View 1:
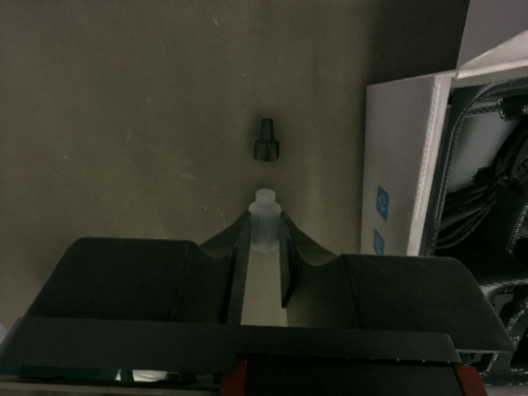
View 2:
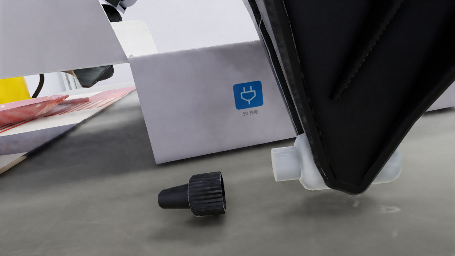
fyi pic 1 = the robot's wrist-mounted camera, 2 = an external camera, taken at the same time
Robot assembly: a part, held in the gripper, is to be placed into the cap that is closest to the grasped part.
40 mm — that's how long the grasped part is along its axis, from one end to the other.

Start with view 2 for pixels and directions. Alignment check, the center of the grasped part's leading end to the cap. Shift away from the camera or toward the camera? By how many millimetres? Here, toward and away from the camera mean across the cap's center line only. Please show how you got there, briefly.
View 2: leading end at [273, 164], cap at [223, 191]
View 1: leading end at [265, 192], cap at [266, 158]
Let g be the gap along the axis, d the offset away from view 2's camera, and s the offset downward in view 2
s ≈ -7.3 mm
In view 2 it looks 19.1 mm out along the axis: 1.0 g + 0.09 d = 19.1
In view 1 it looks 0.4 mm across the axis (right is positive): 0.9 d - 0.45 s = 0.4
Solving: g = 19.4 mm, d = -3.2 mm
Final answer: 3.2 mm away

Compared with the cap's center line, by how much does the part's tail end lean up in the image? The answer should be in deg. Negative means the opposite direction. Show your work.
Leading end at [273, 164]
10 mm back along its center line: [301, 161]
If it were straight, that would be at [301, 161]
The difference has a component of 0.4 px down in the image
At about 2.83 px/mm, that's 0.4 / 2.83 = 0.1 mm
Its tail end leans asin(0.1 / 10) = 1° that way, so its leading end points up in the image
Final answer: -1
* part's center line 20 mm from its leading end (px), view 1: [264, 219]
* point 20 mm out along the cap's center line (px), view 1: [265, 188]
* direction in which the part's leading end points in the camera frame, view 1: [0.03, -0.90, -0.44]
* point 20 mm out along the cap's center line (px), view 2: [277, 185]
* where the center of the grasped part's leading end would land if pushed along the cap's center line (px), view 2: [220, 171]
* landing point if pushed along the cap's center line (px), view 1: [266, 162]

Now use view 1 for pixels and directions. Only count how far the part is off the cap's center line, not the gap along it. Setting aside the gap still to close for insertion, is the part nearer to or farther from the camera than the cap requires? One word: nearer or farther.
nearer

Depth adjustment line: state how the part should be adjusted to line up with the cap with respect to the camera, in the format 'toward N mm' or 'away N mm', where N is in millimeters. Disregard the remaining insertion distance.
away 8.0 mm
